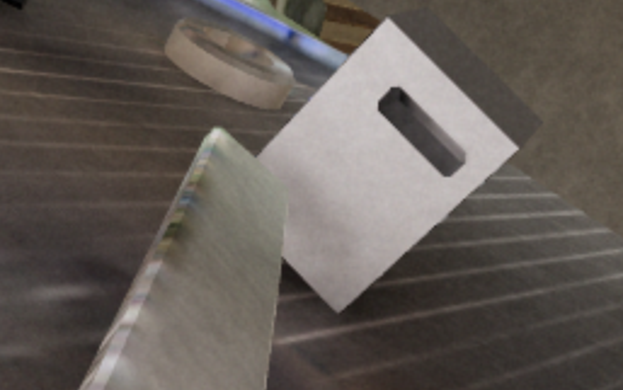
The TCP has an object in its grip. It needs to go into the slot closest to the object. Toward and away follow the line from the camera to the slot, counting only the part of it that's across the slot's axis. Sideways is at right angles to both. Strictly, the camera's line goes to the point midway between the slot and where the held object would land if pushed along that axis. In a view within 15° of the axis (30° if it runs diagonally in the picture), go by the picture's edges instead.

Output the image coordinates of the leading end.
(248, 165)
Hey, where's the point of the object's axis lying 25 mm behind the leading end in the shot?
(238, 198)
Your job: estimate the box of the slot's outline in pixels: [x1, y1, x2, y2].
[378, 86, 465, 176]
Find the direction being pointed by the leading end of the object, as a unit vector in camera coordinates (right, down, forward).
[0.18, -0.39, 0.90]
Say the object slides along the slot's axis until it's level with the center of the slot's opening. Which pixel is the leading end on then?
(282, 149)
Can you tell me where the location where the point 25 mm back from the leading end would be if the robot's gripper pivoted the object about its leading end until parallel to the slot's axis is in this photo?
(205, 186)
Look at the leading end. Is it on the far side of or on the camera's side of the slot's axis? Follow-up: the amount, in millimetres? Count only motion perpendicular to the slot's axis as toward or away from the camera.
28 mm to the far side
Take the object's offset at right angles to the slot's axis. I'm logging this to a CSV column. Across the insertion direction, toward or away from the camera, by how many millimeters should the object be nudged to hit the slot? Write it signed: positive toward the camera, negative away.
28
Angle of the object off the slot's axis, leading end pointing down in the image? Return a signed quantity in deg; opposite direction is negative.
-11
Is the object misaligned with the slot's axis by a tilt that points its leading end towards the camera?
no
